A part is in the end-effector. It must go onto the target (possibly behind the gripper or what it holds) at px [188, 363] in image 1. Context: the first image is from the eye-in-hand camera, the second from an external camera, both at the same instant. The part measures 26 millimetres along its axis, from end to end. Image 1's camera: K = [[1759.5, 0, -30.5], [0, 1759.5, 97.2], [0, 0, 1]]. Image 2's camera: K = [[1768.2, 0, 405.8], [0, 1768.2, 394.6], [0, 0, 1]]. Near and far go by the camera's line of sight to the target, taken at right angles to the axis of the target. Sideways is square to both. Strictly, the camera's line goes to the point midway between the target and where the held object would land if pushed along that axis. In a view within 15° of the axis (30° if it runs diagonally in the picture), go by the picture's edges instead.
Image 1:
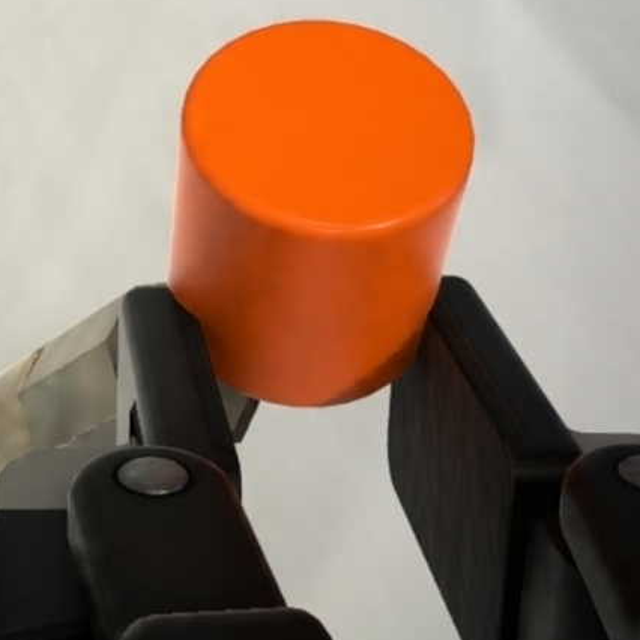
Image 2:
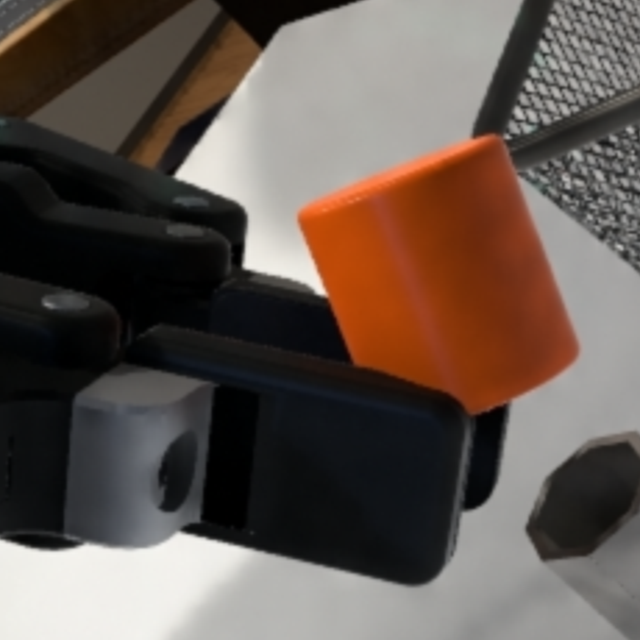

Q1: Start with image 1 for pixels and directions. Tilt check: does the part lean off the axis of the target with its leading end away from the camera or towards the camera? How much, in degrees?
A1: away, 14 degrees

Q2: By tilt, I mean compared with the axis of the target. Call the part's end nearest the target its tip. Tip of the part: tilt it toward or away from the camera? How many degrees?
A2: Toward, 14°

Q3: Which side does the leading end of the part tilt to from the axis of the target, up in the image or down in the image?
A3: down

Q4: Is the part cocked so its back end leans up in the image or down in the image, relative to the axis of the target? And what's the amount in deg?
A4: up, 27 degrees

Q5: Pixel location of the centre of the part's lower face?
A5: [295, 303]

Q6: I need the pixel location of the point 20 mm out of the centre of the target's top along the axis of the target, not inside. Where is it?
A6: [295, 302]

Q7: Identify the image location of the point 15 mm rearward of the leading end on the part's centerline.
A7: [312, 203]

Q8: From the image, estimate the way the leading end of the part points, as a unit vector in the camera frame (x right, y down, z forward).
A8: [0.03, 0.67, 0.74]

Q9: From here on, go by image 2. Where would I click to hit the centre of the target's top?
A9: [588, 495]

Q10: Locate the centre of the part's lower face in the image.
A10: [481, 392]

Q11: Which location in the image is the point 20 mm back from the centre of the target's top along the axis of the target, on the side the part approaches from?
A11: [482, 392]

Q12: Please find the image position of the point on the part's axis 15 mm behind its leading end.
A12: [433, 268]

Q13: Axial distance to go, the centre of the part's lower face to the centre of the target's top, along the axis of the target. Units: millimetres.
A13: 20 mm

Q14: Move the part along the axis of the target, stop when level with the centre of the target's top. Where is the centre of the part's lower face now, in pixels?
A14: [588, 495]

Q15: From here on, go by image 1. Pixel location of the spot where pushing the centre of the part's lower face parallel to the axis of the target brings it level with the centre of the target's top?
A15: [188, 364]
